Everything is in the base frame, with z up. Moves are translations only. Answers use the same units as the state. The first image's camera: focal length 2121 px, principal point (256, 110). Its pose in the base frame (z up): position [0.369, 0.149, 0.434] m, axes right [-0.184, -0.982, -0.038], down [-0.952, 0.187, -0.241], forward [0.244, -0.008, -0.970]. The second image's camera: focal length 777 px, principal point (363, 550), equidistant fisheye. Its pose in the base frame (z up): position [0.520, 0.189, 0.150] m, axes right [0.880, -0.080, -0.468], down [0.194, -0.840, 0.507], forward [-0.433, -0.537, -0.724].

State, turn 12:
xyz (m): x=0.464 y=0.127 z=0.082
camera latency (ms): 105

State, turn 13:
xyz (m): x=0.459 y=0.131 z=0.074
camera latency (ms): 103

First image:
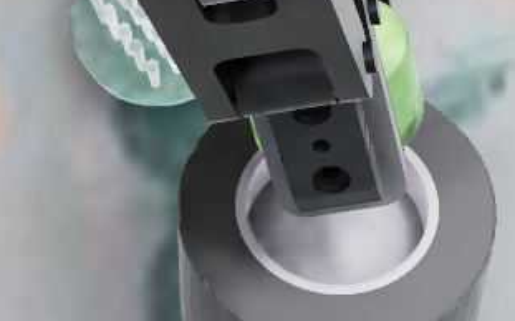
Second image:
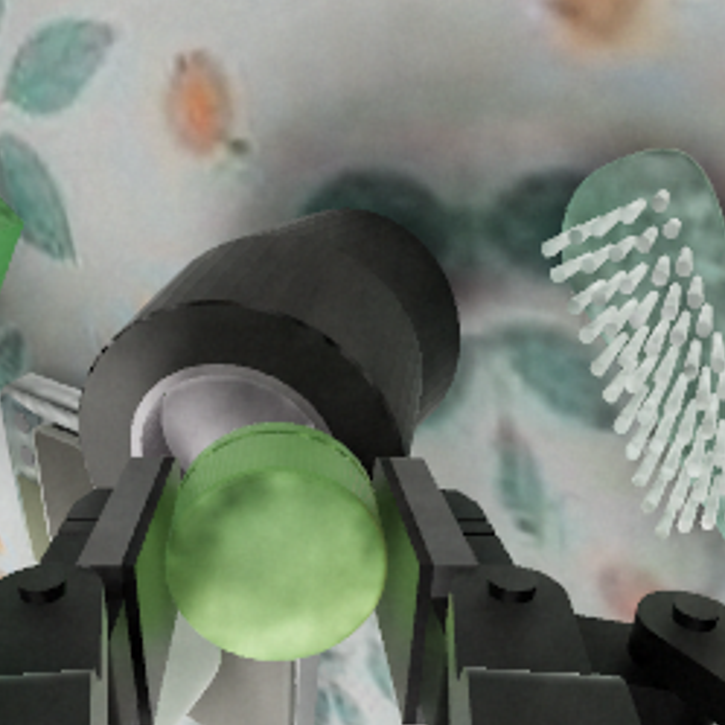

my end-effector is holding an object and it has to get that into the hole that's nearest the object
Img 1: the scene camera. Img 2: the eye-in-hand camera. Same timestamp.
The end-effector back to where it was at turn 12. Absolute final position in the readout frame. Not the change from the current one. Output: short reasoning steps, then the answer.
Now at x=0.459 y=0.131 z=0.074
Move by x=0.005 y=-0.004 z=0.008
x: 0.459 + 0.005 = 0.464
y: 0.131 - 0.004 = 0.127
z: 0.074 + 0.008 = 0.082
Answer: x=0.464 y=0.127 z=0.082

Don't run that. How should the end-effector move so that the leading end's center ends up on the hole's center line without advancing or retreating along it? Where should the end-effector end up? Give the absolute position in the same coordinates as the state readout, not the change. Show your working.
Now at x=0.459 y=0.131 z=0.074
Move by x=-0.010 y=0.002 z=0.004
x: 0.459 - 0.010 = 0.449
y: 0.131 + 0.002 = 0.133
z: 0.074 + 0.004 = 0.078
Answer: x=0.449 y=0.133 z=0.078

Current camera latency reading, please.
103 ms
